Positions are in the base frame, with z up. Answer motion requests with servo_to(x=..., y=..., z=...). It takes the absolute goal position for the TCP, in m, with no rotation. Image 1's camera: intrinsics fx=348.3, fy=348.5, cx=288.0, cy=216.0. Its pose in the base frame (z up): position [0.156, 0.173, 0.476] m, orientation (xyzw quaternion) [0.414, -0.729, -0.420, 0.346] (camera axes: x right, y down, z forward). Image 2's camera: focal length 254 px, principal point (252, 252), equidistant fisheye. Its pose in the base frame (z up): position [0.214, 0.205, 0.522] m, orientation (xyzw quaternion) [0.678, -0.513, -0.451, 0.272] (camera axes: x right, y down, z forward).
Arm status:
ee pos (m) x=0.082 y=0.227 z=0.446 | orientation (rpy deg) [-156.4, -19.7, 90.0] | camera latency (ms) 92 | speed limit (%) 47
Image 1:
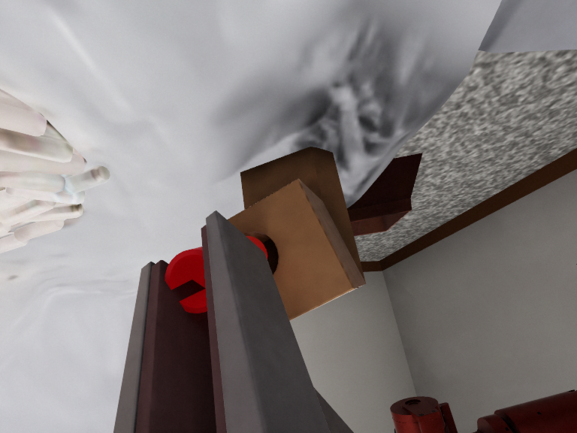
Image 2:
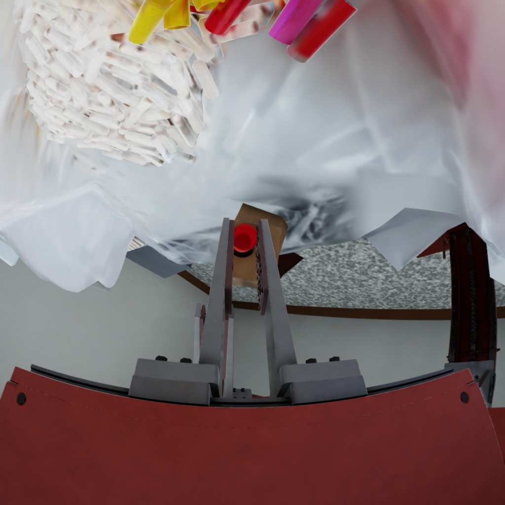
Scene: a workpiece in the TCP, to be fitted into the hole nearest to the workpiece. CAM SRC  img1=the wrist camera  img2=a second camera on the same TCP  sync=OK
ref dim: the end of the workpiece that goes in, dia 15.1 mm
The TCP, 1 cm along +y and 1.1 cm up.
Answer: servo_to(x=0.082, y=0.237, z=0.457)
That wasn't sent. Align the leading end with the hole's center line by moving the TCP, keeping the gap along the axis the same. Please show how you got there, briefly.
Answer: Now at x=0.082 y=0.227 z=0.446
Move by x=0.000 y=0.000 z=0.001
x: 0.082 + 0.000 = 0.082
y: 0.227 + 0.000 = 0.227
z: 0.446 + 0.001 = 0.447
Answer: servo_to(x=0.082, y=0.227, z=0.447)
